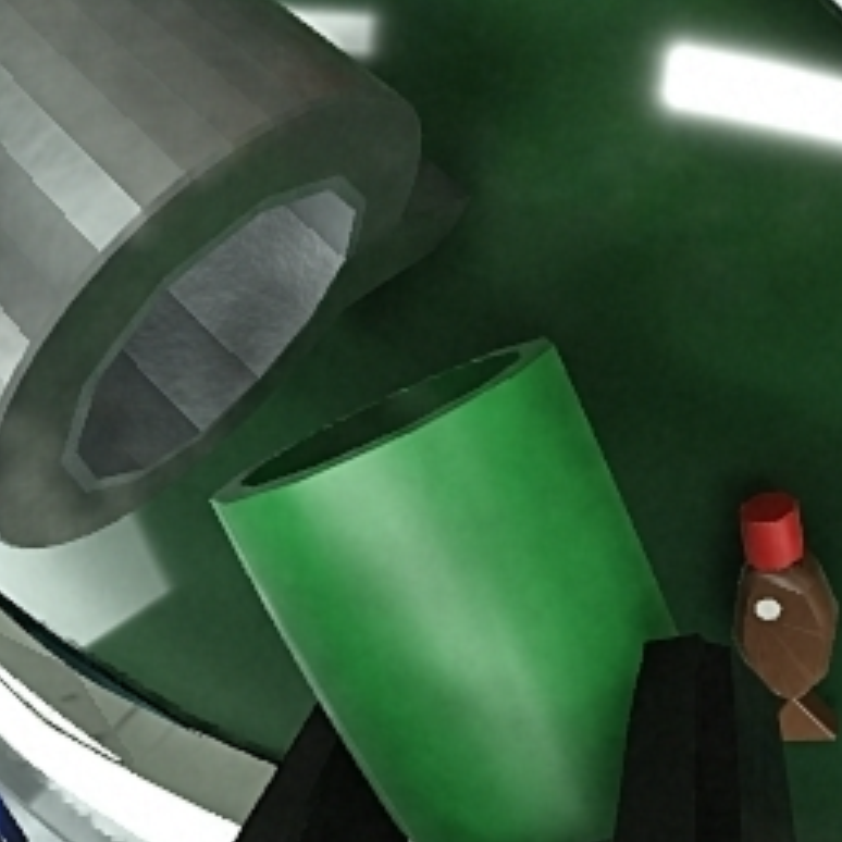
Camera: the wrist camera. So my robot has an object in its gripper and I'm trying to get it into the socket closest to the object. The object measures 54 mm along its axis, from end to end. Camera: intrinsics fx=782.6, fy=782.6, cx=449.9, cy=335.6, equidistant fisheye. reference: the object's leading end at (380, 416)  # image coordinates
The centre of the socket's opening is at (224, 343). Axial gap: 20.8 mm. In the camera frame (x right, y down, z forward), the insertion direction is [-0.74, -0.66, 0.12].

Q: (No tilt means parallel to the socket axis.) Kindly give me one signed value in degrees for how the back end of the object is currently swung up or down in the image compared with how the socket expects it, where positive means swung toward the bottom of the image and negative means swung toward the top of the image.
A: +22°

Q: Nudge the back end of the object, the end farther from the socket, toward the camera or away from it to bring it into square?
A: Toward the camera
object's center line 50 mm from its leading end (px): (537, 732)
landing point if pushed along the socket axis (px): (263, 308)
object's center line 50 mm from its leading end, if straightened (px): (673, 672)
